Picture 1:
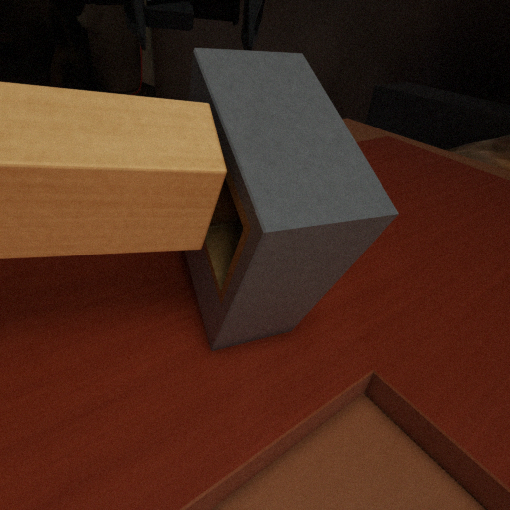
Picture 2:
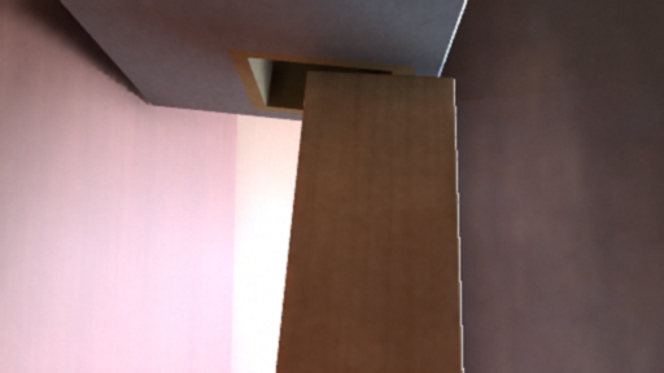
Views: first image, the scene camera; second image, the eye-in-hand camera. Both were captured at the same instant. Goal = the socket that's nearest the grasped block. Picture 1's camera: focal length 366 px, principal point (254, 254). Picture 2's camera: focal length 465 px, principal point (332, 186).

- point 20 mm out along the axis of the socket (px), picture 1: (160, 235)
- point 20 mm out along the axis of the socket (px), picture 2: (315, 151)
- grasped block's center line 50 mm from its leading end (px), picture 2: (369, 273)

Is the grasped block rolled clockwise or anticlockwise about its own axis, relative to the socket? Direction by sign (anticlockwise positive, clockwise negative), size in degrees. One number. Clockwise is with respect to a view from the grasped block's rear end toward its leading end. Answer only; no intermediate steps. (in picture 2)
0
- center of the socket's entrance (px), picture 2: (324, 90)
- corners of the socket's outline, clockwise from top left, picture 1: (216, 152), (243, 228), (220, 292), (201, 227)
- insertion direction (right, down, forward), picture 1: [0.92, -0.15, 0.36]
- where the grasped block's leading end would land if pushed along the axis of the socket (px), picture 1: (220, 181)
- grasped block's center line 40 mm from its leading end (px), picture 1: (63, 179)
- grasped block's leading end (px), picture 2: (376, 100)
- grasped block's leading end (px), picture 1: (205, 182)

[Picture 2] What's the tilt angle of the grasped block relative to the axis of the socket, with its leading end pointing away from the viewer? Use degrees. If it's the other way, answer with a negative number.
5
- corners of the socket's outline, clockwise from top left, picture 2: (247, 57), (397, 71), (387, 118), (265, 106)
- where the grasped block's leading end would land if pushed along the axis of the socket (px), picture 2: (378, 85)
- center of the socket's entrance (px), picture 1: (218, 227)
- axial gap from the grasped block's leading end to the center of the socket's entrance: 5.0 mm

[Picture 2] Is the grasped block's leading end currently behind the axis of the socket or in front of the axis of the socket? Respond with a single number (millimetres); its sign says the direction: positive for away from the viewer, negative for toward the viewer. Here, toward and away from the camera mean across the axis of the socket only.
-7.8

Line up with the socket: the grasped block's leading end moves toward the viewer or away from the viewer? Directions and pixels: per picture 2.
away

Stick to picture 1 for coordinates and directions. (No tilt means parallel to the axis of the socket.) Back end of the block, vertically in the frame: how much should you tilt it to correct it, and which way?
6°, down

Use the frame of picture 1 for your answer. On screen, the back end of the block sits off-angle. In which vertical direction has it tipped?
Up
